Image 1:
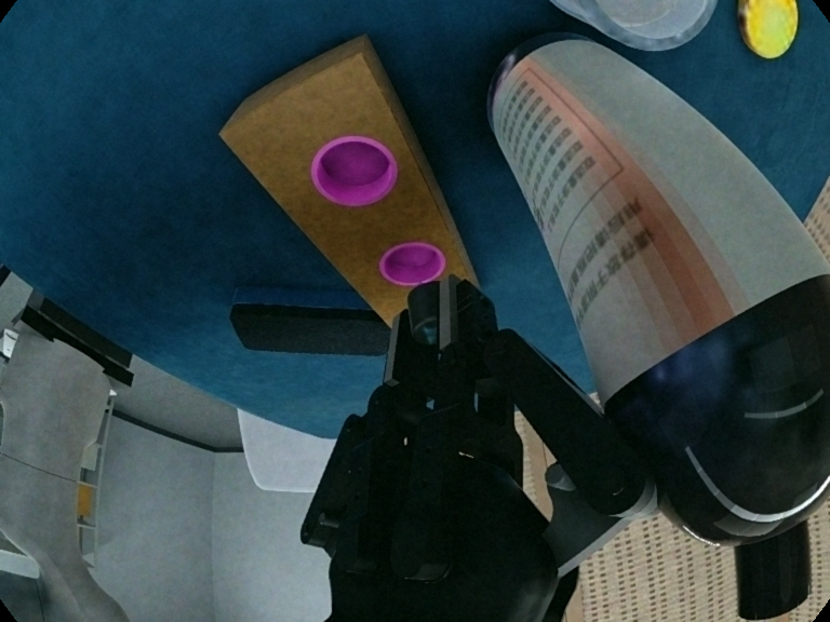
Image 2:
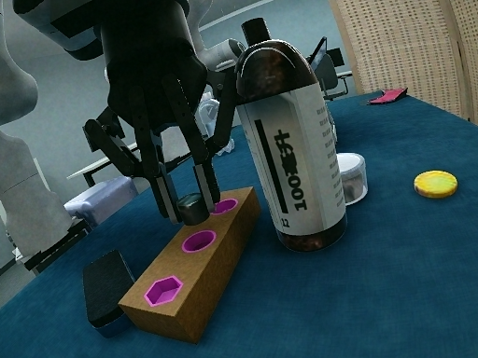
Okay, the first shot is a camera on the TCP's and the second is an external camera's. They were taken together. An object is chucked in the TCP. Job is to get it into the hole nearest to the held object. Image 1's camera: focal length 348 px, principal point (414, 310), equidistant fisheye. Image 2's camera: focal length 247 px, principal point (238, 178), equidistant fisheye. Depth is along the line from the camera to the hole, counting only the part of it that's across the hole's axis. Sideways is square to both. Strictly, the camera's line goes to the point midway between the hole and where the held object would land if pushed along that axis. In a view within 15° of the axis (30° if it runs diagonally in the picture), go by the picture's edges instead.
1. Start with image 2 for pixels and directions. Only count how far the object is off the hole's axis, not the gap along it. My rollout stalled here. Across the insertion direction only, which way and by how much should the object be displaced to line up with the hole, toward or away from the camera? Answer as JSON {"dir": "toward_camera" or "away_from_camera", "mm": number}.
{"dir": "away_from_camera", "mm": 4.4}
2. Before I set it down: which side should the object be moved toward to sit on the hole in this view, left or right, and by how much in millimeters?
Left, 6.5 millimeters
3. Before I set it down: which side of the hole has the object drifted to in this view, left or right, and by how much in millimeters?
Right, 6.5 millimeters
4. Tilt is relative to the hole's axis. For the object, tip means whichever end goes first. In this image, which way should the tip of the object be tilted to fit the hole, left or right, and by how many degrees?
Right, 3 degrees
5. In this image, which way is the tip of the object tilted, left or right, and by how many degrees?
Left, 3 degrees
